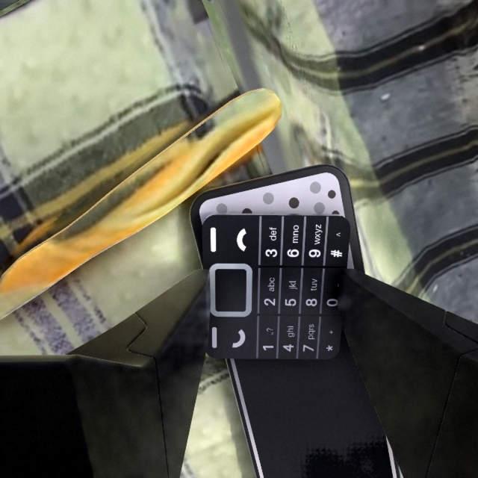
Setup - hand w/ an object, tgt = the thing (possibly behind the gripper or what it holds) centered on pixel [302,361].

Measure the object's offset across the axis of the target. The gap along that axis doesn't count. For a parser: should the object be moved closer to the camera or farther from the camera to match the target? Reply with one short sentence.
It should be moved farther from the camera.
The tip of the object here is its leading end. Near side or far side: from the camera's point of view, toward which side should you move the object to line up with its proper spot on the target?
Far side
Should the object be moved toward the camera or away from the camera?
away from the camera
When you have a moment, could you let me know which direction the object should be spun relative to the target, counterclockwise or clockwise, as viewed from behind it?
Counterclockwise
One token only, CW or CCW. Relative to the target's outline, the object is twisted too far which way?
CW
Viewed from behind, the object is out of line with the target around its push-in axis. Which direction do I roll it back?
Counterclockwise
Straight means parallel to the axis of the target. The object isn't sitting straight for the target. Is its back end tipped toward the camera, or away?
Away
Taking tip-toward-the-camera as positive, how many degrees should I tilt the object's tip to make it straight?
-5 degrees
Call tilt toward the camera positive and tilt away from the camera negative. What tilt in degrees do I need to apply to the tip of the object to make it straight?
-5°
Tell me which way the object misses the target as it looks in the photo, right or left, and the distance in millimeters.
Left, 2.3 millimeters
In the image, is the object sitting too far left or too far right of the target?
Left
